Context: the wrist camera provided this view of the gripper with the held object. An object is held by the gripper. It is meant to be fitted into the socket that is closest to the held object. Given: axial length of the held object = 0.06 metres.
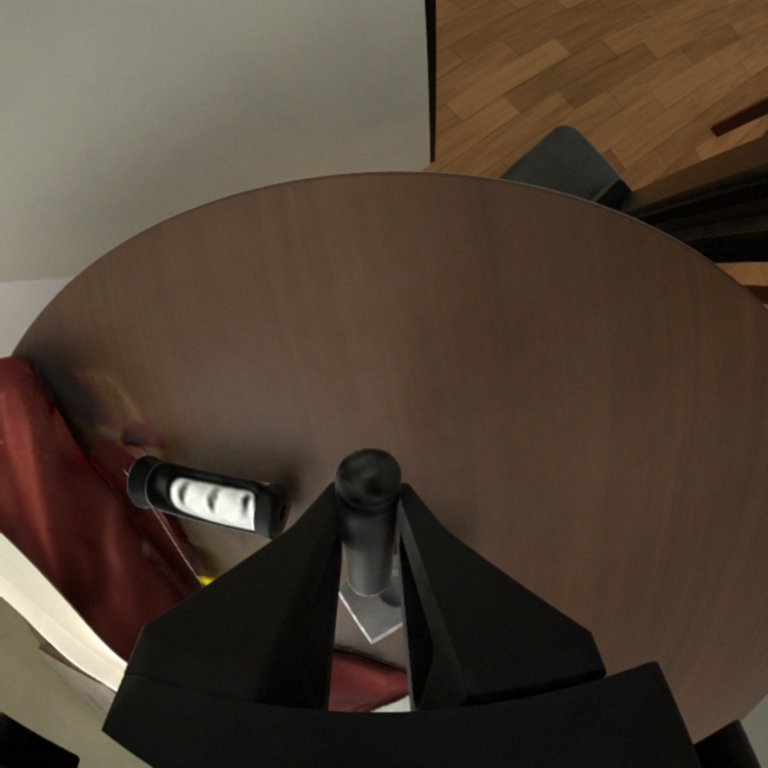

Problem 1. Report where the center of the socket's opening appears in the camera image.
(398, 587)
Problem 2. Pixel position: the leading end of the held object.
(368, 581)
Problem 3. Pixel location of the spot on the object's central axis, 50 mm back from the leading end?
(366, 491)
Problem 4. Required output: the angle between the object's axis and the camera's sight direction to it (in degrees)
29°
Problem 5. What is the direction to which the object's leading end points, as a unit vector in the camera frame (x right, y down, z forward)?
[-0.02, 0.85, 0.52]
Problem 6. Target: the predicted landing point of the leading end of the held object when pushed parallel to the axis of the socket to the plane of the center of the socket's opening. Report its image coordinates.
(370, 594)
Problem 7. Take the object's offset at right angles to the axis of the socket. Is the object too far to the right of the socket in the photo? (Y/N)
N
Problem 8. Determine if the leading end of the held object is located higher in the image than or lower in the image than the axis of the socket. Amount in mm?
Lower, 3.0 mm
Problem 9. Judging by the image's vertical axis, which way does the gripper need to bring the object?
Up
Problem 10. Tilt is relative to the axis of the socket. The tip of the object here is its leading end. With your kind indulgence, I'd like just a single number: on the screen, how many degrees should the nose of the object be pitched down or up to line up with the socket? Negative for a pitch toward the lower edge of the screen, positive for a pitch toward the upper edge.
+15°
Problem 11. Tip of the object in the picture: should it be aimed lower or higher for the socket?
higher
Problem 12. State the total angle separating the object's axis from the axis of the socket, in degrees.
15°
